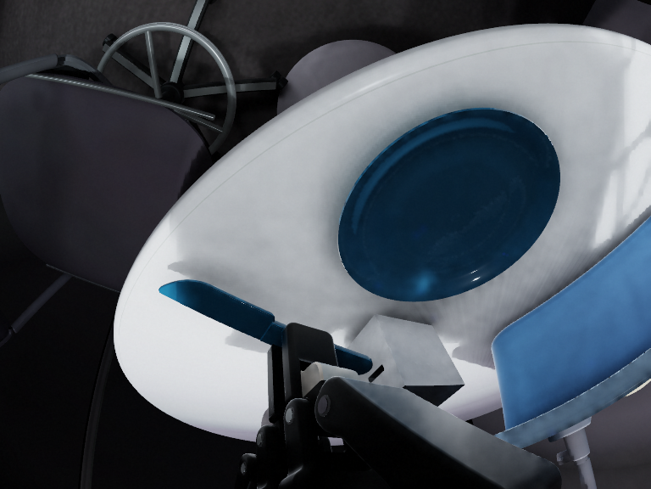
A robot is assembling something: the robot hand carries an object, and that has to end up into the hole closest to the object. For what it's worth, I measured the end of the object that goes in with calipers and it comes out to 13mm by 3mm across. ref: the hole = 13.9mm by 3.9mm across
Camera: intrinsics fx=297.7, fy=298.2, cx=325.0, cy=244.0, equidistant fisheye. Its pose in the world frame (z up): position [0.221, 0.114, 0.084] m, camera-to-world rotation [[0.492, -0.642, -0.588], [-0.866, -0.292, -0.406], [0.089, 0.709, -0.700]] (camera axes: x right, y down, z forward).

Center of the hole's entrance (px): (376, 374)
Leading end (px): (369, 368)
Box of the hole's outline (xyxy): [367, 363, 384, 384]
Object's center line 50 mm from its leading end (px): (277, 334)
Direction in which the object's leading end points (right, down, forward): [0.85, 0.45, 0.28]
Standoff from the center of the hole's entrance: 10 mm
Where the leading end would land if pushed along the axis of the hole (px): (384, 369)
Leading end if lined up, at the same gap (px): (361, 373)

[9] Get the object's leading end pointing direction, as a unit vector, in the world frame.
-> [-0.04, -0.98, 0.19]

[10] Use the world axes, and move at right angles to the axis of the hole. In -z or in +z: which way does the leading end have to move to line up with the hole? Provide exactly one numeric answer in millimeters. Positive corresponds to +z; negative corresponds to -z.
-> 0

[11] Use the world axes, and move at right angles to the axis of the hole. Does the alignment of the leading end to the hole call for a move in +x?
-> No

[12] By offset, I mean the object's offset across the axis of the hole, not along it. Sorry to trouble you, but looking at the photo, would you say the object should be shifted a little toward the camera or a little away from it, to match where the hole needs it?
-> away

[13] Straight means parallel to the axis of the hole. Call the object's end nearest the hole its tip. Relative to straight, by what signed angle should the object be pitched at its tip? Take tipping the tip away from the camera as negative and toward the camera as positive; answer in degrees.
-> -2.8°

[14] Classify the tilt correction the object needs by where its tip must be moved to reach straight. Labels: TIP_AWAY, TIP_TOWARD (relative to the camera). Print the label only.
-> TIP_AWAY

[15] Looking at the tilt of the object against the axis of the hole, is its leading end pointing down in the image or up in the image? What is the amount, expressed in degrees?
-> Down, 11.0 deg

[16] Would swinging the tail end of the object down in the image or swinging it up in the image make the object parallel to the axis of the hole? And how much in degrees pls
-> Down, 11.0 deg

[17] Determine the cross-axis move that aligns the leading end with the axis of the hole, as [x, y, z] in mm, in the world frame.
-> [-7.4, 0.0, -0.4]

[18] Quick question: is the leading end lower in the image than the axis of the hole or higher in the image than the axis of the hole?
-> Higher

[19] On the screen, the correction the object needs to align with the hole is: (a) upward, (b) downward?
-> (b) downward

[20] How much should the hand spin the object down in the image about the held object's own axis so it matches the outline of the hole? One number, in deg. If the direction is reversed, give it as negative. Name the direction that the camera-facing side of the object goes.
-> 2.4

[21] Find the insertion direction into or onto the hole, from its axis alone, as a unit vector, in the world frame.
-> [0.00, -1.00, 0.00]
